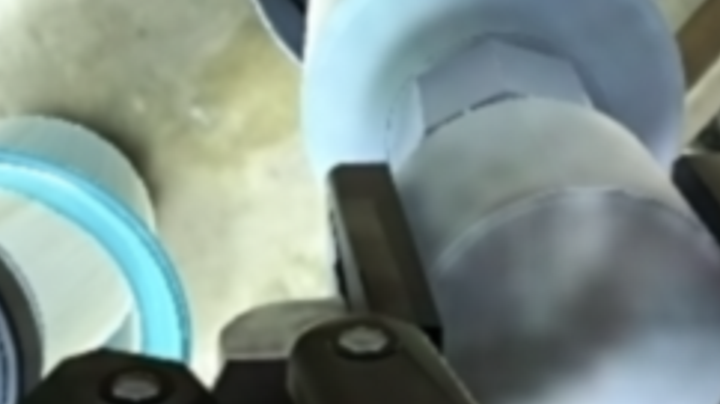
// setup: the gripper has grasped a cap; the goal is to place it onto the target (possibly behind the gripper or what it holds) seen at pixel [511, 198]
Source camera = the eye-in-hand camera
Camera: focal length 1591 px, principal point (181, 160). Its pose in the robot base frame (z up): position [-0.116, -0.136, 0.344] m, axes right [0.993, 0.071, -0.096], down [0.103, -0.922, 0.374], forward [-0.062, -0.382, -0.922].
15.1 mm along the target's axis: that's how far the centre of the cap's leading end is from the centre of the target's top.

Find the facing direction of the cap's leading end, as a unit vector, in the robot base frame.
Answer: [-0.10, -0.02, -0.99]
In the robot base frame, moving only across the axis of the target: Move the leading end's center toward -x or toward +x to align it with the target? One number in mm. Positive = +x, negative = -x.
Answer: 0.7
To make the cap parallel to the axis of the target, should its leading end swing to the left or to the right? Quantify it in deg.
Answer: right, 6°
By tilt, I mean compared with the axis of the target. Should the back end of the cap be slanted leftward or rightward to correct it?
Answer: It should be slanted leftward.
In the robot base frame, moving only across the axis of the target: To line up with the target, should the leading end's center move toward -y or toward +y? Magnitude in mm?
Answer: -y, 1.9 mm
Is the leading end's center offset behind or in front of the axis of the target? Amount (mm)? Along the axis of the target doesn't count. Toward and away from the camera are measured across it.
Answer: in front, 2.0 mm
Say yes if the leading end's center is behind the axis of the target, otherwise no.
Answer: no
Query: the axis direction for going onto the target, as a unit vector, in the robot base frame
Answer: [0.00, 0.00, -1.00]
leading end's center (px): (521, 236)
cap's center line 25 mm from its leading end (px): (575, 345)
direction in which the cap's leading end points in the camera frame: [0.00, -0.37, 0.93]
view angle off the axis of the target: 24°
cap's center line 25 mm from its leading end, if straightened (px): (548, 347)
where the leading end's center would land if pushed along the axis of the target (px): (508, 182)
